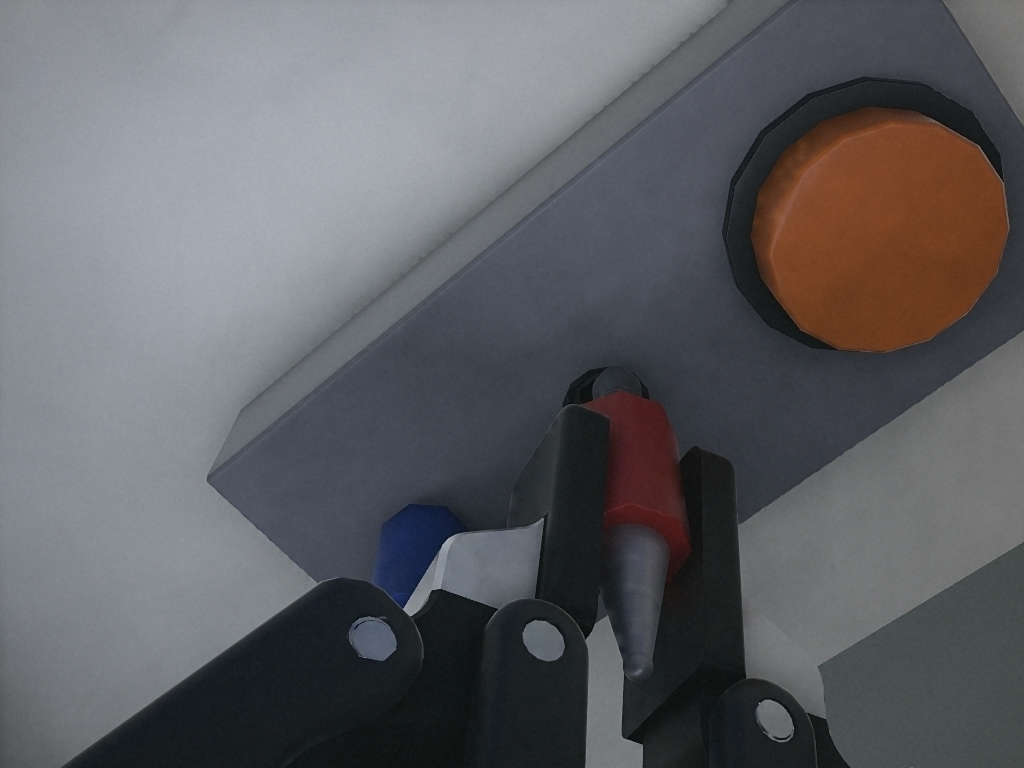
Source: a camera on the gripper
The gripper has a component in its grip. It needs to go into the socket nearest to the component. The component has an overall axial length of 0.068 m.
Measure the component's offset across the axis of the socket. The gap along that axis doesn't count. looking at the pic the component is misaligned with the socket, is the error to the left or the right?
to the right
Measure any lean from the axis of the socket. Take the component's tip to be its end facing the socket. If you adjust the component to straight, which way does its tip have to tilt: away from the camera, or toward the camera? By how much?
Away from the camera, 7 degrees
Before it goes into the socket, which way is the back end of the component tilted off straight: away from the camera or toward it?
The back end is tilted 7° away from the camera.
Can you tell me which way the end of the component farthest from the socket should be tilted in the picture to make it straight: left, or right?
Right
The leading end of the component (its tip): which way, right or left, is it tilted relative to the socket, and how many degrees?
Right, 5°
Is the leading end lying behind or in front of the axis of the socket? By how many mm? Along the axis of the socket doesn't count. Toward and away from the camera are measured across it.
6.5 mm in front
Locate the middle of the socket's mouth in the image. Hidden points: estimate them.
(606, 407)
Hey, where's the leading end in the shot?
(615, 377)
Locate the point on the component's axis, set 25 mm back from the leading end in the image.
(622, 463)
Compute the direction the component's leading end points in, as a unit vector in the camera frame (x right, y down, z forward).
[0.04, -0.52, 0.86]
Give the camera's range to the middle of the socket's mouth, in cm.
19.1 cm
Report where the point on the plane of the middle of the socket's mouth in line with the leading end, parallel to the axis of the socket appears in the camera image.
(613, 370)
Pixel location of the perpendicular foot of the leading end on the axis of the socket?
(608, 414)
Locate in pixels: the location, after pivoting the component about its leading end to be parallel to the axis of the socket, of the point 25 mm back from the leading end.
(632, 444)
